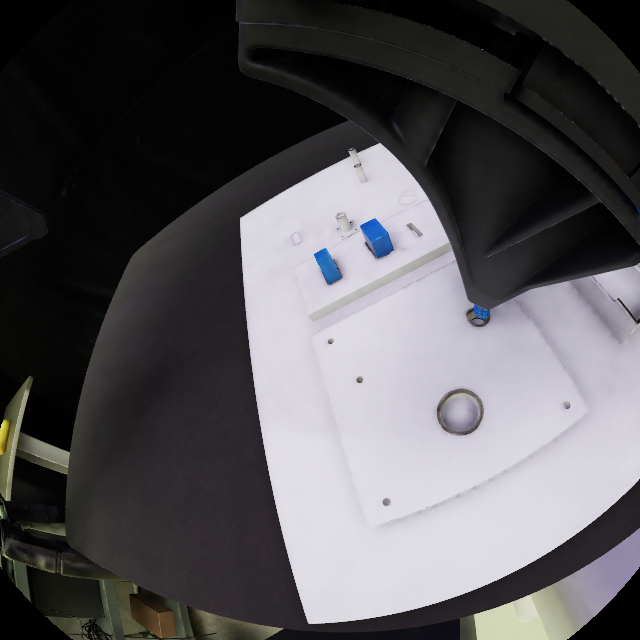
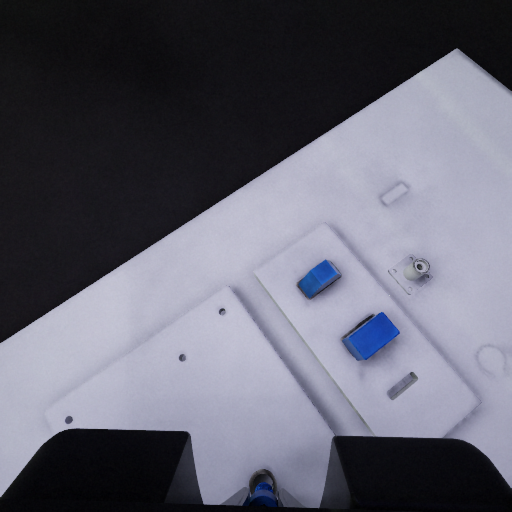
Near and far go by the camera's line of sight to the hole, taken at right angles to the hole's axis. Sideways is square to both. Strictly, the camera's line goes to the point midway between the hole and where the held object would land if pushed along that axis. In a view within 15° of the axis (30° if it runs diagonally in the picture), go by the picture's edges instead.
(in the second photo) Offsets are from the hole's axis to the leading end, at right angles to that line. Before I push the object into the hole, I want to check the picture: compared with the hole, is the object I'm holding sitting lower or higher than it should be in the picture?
lower
